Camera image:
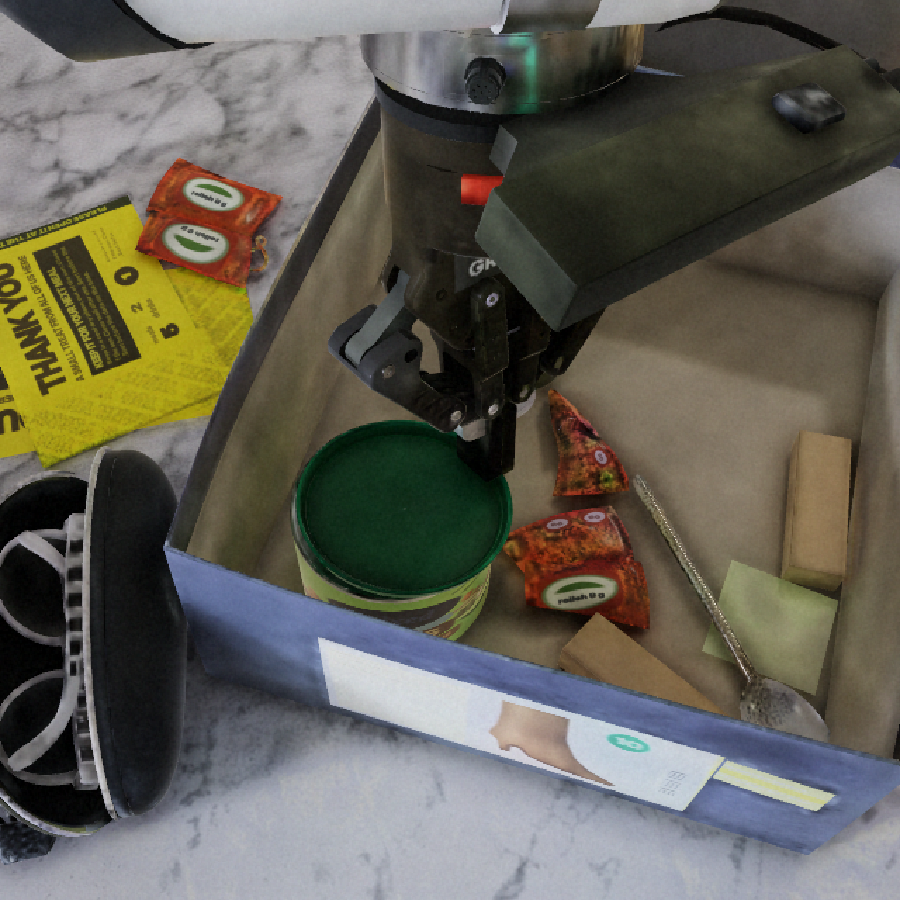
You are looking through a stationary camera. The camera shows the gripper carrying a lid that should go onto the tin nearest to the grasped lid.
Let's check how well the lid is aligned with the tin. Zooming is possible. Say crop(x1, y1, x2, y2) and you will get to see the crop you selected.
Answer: crop(210, 400, 640, 830)
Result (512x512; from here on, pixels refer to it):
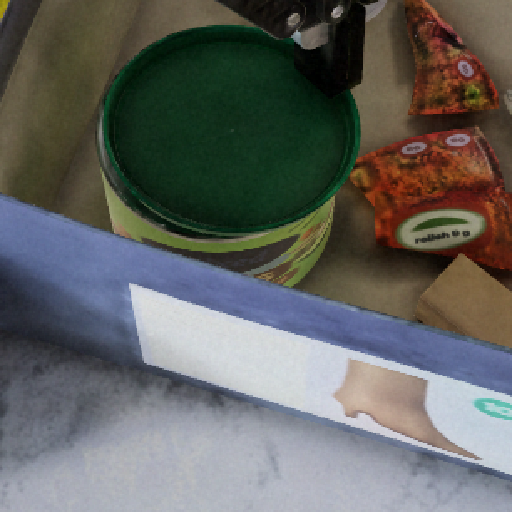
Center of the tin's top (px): (218, 127)
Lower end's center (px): (231, 132)
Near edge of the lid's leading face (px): (237, 238)
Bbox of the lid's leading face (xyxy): [107, 38, 355, 237]
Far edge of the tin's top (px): (214, 24)
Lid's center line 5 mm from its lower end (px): (232, 123)
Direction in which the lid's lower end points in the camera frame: [-0.09, 0.63, 0.77]
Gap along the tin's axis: 10.0 mm
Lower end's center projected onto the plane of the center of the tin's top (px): (232, 146)
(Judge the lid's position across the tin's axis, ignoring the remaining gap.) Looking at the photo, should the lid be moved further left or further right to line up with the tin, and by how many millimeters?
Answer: Further left, 4.5 mm
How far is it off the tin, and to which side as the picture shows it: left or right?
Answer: 4.5 mm to the right
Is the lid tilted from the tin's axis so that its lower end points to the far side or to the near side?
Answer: Near side
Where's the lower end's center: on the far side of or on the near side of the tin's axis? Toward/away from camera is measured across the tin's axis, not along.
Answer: Near side
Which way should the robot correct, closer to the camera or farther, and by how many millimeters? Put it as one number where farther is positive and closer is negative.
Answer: +7.7 mm
